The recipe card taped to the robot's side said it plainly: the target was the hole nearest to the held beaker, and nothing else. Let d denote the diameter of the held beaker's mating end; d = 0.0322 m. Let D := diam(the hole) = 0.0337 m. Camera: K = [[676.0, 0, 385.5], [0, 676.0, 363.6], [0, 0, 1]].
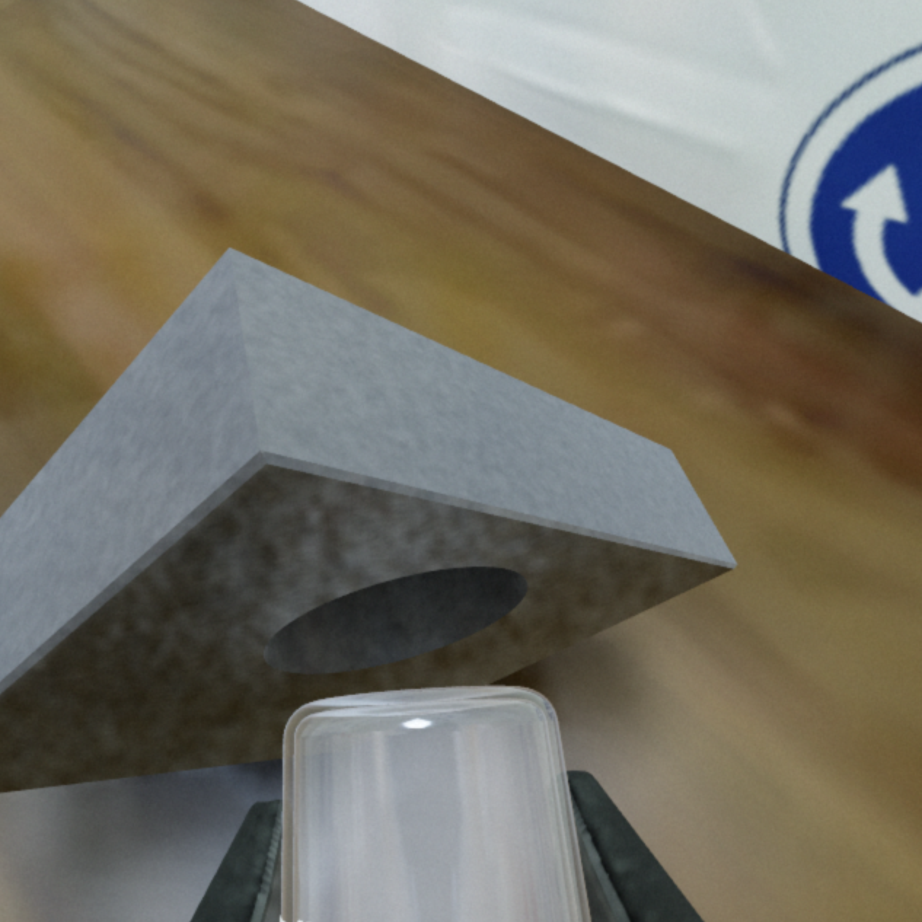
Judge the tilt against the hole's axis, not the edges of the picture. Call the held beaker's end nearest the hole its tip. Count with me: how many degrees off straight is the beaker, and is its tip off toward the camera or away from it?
7 degrees, toward the camera.
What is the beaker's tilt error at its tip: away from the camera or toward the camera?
The tip is off by 7° toward the camera.
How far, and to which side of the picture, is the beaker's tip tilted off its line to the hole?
11° to the right
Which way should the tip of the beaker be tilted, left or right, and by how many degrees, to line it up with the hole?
Left, 11 degrees
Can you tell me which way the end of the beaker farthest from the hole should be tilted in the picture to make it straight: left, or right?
Right
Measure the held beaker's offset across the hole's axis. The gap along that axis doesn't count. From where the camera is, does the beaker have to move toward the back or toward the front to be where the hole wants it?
front
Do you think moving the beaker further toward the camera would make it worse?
No
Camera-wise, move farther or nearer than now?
Nearer
